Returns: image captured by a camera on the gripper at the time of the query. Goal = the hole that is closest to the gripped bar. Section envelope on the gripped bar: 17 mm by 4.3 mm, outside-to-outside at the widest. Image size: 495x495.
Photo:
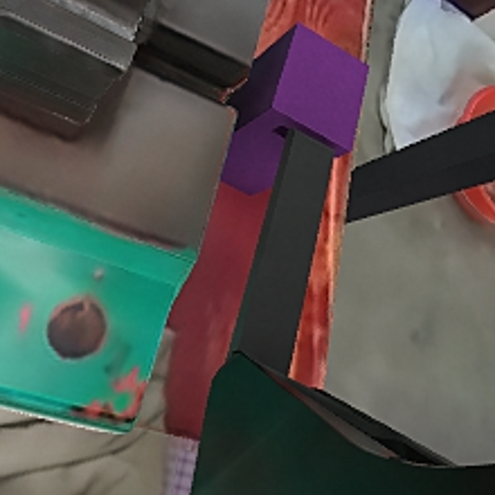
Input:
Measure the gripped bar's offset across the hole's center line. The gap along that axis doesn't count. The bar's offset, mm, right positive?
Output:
4 mm
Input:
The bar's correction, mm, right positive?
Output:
-4 mm
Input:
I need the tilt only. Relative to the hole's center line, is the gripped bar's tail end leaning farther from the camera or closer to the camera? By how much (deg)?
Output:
1° closer
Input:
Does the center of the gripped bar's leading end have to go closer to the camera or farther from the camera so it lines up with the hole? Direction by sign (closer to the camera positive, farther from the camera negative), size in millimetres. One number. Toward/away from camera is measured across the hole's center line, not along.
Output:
-8
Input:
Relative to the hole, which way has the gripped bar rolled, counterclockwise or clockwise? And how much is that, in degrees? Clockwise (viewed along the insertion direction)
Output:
1° counterclockwise
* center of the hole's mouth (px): (299, 140)
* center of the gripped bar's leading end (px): (312, 139)
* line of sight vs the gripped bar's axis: 60°
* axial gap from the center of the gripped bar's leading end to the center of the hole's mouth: 2 mm
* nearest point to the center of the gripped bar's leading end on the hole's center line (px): (297, 146)
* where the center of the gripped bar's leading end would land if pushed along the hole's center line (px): (314, 133)
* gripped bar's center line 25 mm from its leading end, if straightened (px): (294, 210)
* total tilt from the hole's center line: 1°
